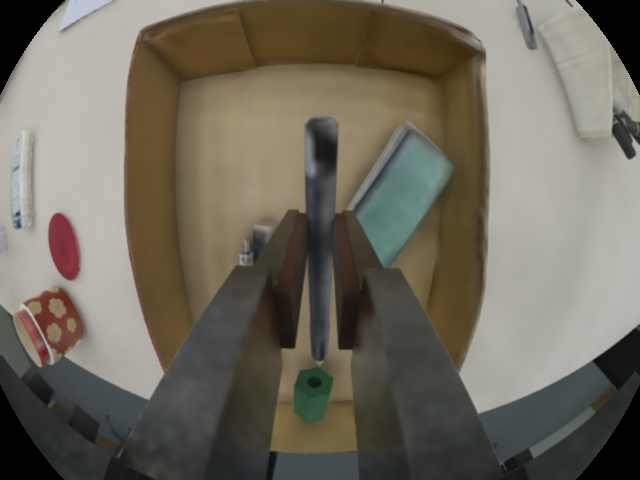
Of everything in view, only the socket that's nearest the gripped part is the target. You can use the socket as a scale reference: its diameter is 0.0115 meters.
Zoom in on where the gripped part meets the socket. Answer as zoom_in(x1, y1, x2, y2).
zoom_in(260, 300, 360, 400)
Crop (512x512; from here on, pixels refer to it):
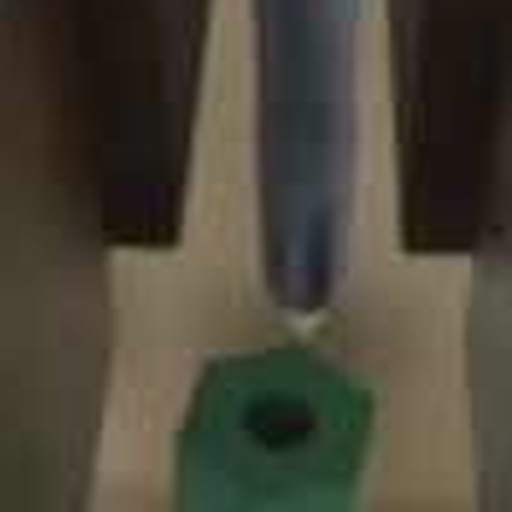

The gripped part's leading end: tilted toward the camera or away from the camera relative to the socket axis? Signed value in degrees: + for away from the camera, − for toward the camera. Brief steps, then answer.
If it were straight, the gripped part would be seen about 36° from end-on
It's seen about 22° from end-on
Its back end leans 36 - 22 = 14° toward the camera, so its leading end points away from the camera
=> 14

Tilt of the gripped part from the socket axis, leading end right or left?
right
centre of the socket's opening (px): [278, 420]
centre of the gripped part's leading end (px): [304, 335]
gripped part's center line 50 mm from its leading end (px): [305, 168]
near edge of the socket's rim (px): [274, 449]
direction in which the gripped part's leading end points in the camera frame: [0.00, 0.78, 0.62]
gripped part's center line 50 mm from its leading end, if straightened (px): [340, 83]
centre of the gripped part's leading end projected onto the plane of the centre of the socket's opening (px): [288, 438]
